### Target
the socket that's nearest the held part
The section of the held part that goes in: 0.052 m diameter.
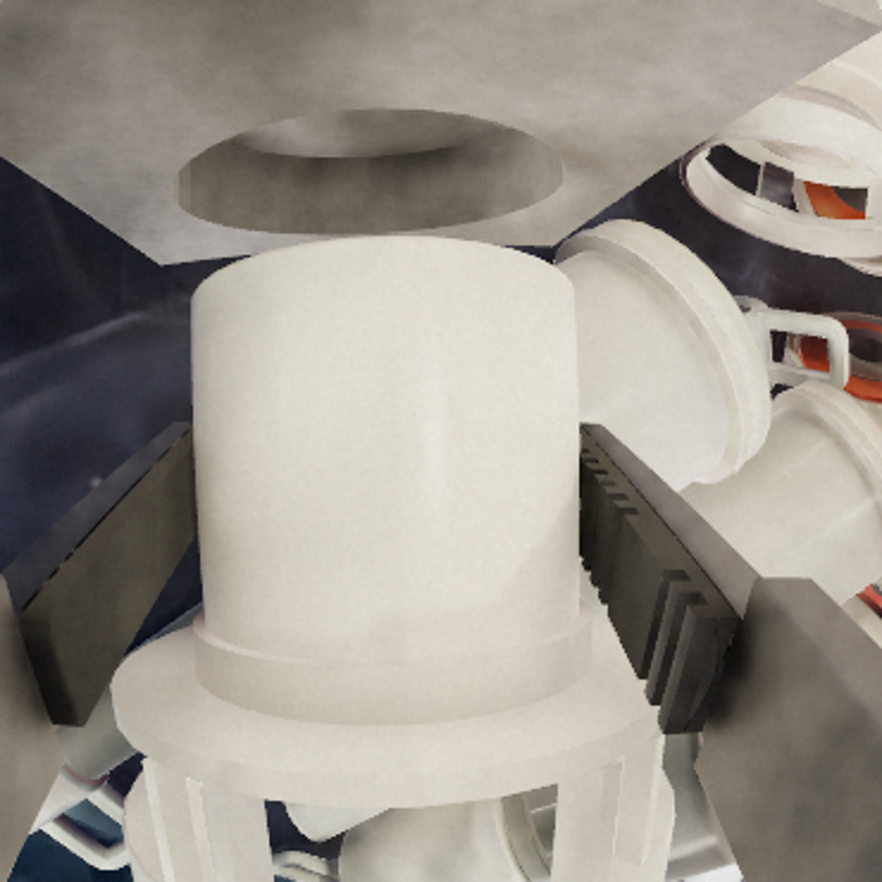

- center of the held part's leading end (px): [382, 295]
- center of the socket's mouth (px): [368, 187]
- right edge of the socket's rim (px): [560, 187]
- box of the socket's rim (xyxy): [171, 108, 564, 234]
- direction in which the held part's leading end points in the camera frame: [-0.03, -0.99, -0.17]
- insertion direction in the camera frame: [-0.05, -0.97, -0.25]
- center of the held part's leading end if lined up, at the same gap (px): [374, 301]
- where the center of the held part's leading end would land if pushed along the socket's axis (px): [376, 175]
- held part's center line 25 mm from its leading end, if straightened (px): [391, 472]
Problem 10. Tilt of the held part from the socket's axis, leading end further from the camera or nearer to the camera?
further
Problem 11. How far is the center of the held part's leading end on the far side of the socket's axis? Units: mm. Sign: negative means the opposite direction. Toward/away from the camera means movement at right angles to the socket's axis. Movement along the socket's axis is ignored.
-5.7
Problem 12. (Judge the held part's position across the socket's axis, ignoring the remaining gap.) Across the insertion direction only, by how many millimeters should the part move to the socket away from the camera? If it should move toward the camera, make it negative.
+5.7 mm
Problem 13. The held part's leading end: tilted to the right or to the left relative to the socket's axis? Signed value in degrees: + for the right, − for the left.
1.2
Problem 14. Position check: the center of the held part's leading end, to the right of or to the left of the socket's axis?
right
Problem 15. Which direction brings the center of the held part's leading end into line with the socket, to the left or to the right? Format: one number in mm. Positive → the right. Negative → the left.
-1.2
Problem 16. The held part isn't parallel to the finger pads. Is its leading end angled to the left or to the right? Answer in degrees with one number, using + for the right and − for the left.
-2.0
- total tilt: 5.1 deg
